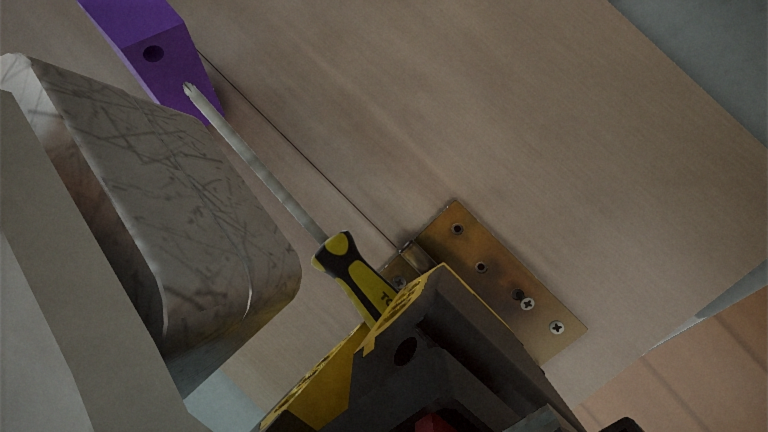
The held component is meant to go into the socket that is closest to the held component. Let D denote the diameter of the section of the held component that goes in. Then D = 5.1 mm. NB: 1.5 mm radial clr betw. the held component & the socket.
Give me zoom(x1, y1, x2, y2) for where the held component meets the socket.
zoom(110, 40, 230, 160)
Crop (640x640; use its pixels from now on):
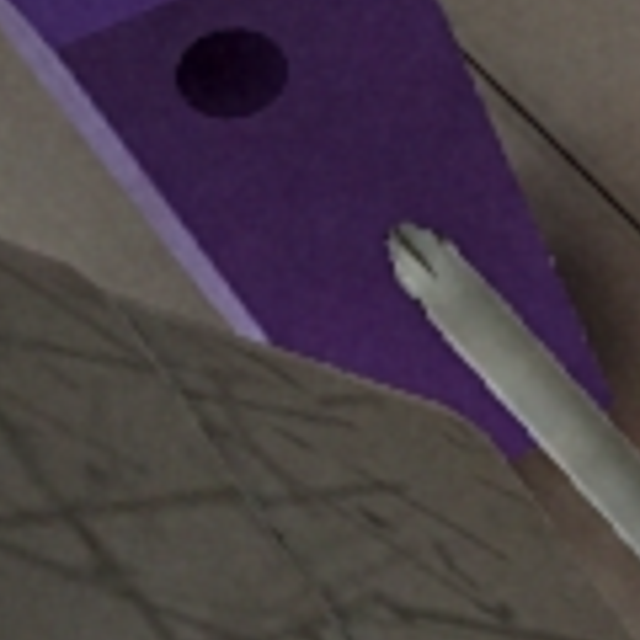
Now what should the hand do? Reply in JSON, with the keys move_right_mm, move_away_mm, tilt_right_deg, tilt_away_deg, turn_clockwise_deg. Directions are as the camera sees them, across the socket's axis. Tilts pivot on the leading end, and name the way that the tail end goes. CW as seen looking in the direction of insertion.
{"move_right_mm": -1.6, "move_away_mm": -2.1, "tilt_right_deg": 0, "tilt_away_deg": -1, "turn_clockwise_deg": 0}
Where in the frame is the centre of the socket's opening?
[232, 74]
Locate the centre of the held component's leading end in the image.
[395, 230]
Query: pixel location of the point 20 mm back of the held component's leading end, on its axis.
[559, 414]
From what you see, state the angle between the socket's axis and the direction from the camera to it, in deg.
47 deg
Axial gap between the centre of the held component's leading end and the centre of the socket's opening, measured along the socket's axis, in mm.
16.2 mm
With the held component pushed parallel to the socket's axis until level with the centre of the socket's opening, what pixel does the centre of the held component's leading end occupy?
[266, 81]
